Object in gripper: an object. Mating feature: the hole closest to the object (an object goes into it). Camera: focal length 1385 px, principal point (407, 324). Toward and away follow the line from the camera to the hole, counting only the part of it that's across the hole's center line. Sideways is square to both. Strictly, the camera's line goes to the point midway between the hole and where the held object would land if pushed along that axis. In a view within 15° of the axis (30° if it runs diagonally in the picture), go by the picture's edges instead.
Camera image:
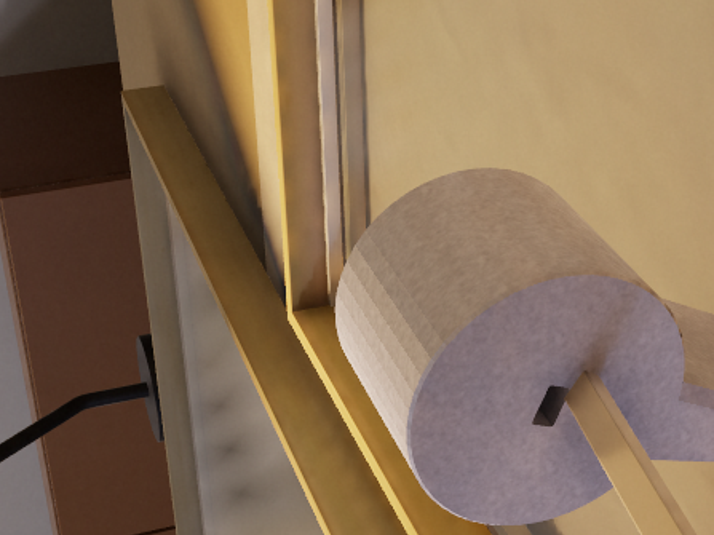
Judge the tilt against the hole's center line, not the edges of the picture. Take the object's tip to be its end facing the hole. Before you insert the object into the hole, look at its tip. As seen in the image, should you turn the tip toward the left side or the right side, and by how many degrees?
The left side, 4 degrees
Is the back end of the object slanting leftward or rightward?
It slants leftward.
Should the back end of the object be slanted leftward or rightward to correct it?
It should be slanted rightward.
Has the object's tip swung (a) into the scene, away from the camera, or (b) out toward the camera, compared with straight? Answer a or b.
a
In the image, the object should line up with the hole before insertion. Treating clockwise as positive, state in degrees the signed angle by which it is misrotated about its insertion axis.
+10°
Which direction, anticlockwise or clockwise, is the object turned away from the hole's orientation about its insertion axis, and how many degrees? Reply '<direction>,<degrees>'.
clockwise,10
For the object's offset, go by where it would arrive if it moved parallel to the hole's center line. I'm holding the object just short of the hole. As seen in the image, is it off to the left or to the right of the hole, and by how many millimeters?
To the right, 5.5 mm
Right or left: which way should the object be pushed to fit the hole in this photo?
It should be pushed to the left.
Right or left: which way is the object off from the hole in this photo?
It's off to the right.
